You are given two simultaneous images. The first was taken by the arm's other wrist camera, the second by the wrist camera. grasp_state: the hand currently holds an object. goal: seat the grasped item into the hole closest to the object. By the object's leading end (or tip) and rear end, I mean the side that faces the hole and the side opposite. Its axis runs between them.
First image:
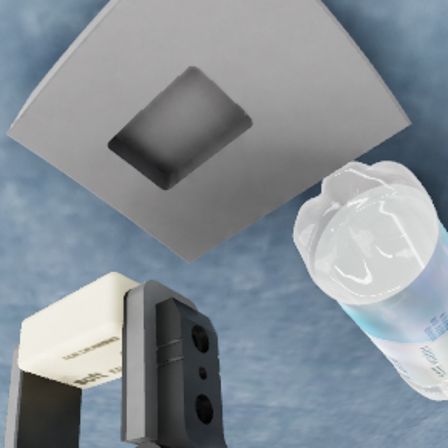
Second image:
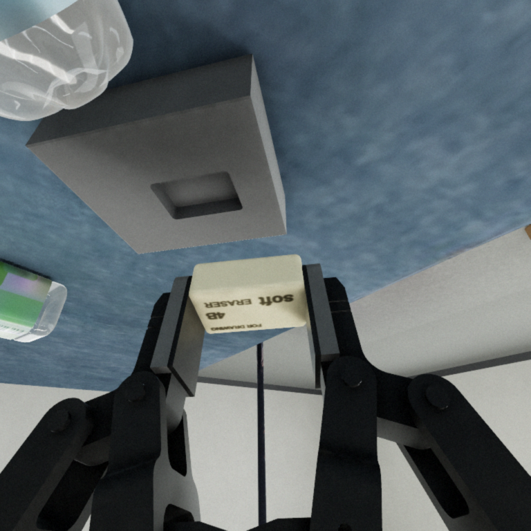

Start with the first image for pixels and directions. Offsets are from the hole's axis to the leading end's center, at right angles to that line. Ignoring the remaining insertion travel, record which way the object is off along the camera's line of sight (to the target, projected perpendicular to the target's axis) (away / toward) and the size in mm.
Away, 28 mm
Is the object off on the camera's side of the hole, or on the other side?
the other side
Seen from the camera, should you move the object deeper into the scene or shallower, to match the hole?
Shallower
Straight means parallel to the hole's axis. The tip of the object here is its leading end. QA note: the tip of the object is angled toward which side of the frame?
Left
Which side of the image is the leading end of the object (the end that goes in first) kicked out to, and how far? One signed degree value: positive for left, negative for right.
8°
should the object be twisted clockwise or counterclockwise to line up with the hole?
counterclockwise
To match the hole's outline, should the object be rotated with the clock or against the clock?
against
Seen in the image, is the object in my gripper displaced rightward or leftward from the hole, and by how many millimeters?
Leftward, 15 mm
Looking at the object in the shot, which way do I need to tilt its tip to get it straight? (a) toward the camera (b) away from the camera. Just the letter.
b
